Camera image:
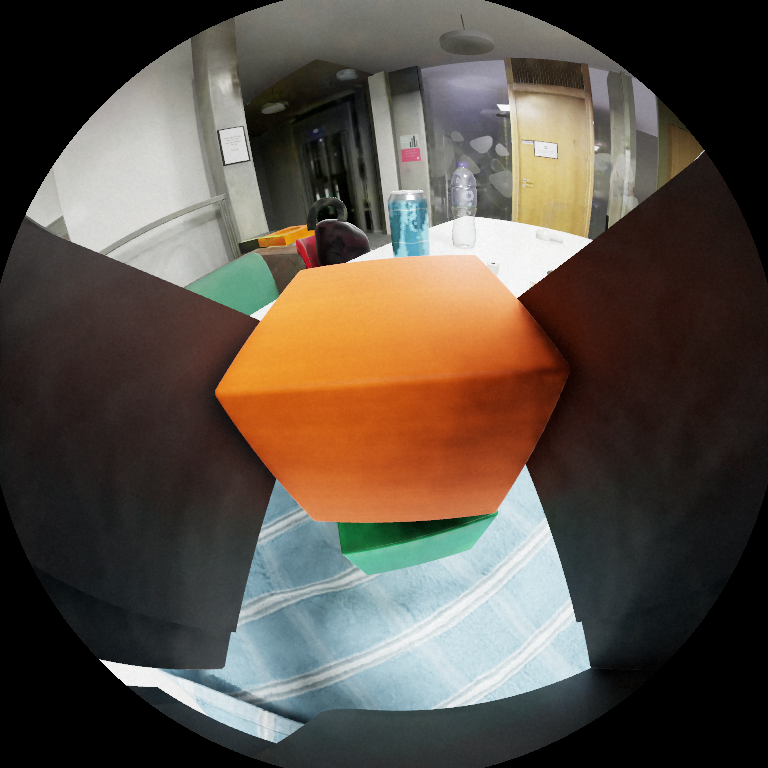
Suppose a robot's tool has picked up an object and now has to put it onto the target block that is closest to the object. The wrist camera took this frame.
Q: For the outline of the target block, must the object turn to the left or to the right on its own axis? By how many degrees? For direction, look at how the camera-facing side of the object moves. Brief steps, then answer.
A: Across its leading end, its midline runs from [324, 449] to [480, 440]
Matched to the target block, that would run from [323, 462] to [475, 427]
So it's rolled about 12° to the left
So: Right, 12°
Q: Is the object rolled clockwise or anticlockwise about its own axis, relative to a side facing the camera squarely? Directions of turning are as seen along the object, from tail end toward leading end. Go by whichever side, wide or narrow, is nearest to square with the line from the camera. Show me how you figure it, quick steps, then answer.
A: Across its leading end, its midline runs from [324, 449] to [480, 440]
Square to the camera, that would run from [323, 452] to [479, 437]
So it's rolled about 3° clockwise
So: Clockwise
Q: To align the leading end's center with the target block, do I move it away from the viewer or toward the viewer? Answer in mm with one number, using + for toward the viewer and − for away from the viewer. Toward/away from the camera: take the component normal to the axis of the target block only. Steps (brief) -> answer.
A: Leading end at [401, 446], target block at [403, 469]
Gap along the axis ≈ 11.1 mm
Pushed straight on, it lands at [403, 464]
Its miss has a component of 5.1 px away from the viewer
Scale that way ≈ 2.49 px/mm
Offset = 5.1 / 2.49 = 2.0 mm
So: 2.0
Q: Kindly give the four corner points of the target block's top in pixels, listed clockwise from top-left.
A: [326, 429], [448, 402], [500, 513], [340, 555]
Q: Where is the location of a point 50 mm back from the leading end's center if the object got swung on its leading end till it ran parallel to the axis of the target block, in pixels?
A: [385, 292]
